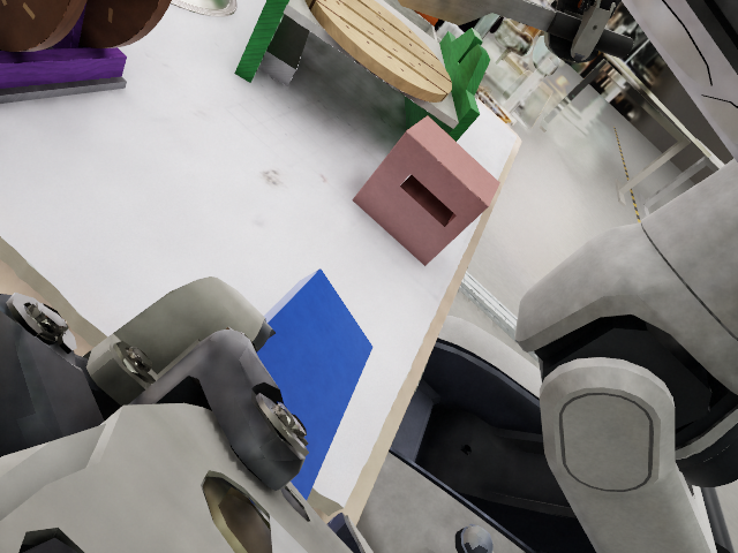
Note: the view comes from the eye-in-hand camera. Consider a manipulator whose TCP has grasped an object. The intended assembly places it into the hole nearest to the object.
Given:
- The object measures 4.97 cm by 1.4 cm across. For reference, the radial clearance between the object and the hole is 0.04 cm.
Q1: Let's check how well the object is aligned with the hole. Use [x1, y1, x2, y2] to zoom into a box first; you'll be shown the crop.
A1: [120, 80, 550, 510]
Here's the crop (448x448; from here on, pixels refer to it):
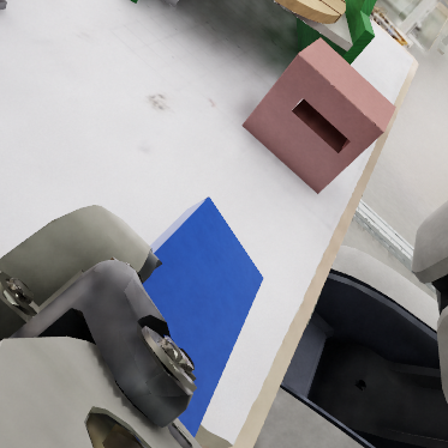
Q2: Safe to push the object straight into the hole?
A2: No. Tilt the object's back end 9 degrees left and 10 degrees down in the image, pivoting on its leading end. Roll it 17 degrees counterclockwise, as seen from its back end. Then push it straight in.
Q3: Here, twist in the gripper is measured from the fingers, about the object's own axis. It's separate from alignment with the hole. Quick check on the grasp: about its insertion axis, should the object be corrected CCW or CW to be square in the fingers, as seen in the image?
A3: CCW
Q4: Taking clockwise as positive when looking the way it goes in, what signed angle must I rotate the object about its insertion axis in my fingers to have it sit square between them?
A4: -9°
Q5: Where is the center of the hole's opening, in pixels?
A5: (320, 126)
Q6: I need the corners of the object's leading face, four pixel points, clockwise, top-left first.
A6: (187, 208), (209, 195), (264, 278), (241, 288)
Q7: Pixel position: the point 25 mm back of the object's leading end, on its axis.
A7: (210, 266)
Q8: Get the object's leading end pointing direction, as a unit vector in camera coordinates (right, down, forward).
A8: [0.22, -0.34, 0.92]
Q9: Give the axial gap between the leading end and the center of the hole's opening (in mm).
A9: 172.4
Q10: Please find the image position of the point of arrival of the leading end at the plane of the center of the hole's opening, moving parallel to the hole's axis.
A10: (320, 125)
